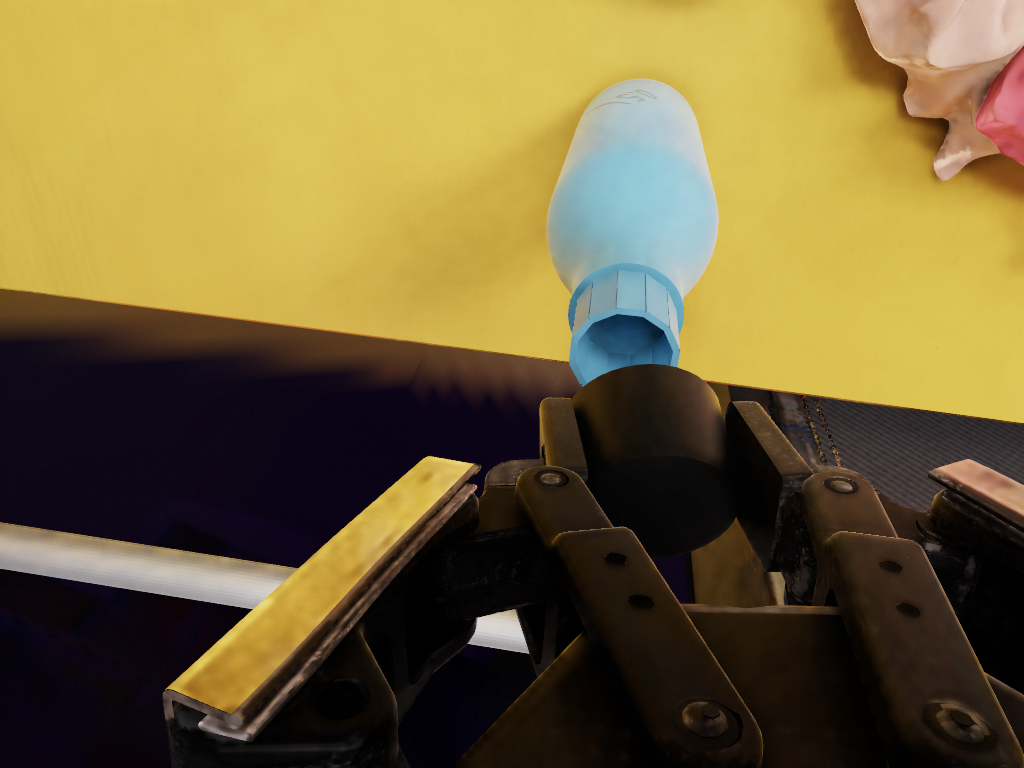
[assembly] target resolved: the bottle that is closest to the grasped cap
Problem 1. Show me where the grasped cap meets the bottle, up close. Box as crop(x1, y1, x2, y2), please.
crop(470, 150, 900, 580)
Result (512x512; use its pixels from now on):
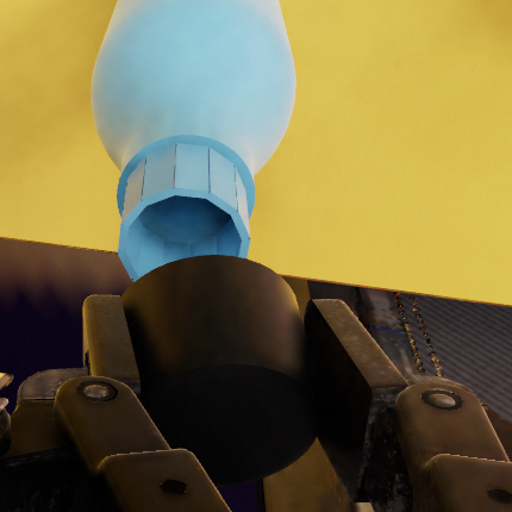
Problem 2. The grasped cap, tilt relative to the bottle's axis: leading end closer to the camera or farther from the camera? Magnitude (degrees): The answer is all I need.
Closer, 10 degrees
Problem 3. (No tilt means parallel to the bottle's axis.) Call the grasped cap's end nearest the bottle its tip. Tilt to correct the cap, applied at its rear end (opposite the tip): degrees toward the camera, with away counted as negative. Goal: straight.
10°
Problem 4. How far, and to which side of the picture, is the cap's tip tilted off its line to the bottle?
7° to the left
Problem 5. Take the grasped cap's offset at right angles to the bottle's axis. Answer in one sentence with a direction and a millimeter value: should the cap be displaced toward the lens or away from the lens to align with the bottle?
It should be displaced 4.9 mm away from the lens.
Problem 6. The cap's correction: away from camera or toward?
Away from the camera.
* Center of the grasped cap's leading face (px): (203,324)
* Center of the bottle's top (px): (182,246)
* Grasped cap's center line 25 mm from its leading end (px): (220,423)
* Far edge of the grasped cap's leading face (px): (200,384)
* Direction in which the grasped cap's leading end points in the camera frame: [0.01, -0.68, 0.73]
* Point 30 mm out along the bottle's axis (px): (180,318)
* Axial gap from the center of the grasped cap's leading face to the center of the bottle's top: 0.0389 m
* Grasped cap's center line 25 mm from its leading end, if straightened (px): (204,405)
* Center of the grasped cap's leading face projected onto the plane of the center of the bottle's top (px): (202,229)
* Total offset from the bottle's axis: 0.0067 m
